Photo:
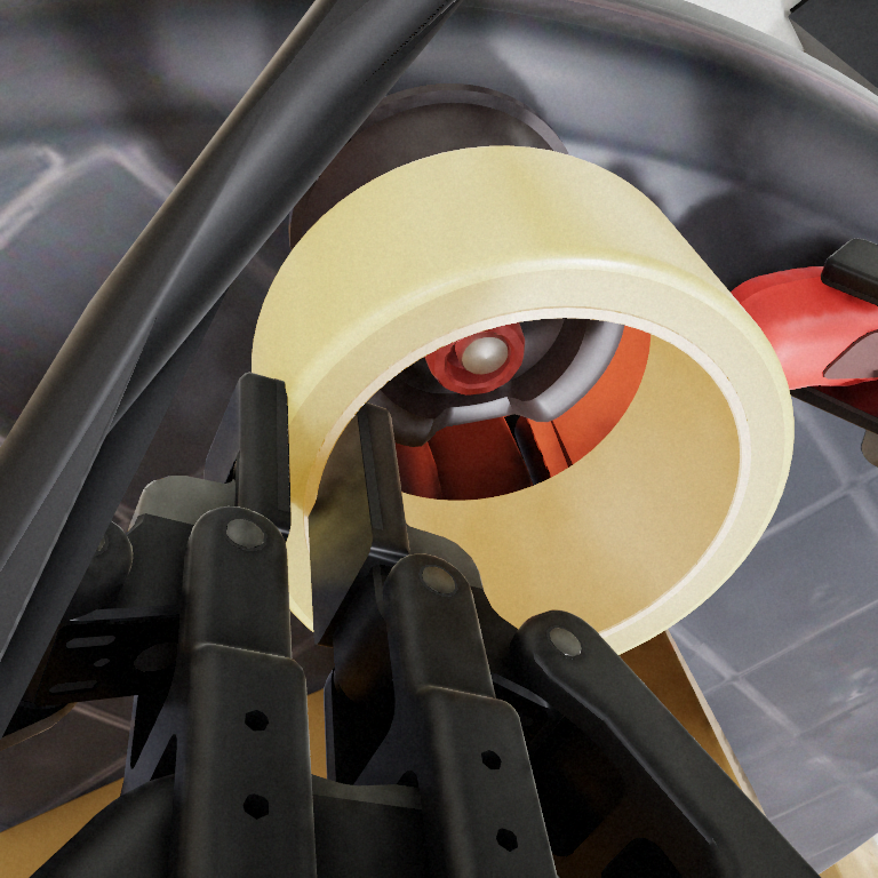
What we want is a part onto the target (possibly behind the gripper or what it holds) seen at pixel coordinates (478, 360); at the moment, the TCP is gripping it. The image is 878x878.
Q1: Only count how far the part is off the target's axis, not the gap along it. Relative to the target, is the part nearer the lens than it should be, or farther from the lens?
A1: Nearer
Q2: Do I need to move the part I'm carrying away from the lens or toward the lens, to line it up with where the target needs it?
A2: I need to move it away from the lens.
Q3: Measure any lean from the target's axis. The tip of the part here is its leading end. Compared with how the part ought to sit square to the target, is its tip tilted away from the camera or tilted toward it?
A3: Away from the camera
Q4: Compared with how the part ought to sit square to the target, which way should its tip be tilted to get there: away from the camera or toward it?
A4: Toward it
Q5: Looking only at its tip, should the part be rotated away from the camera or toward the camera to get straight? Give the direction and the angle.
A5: Toward the camera, 8°
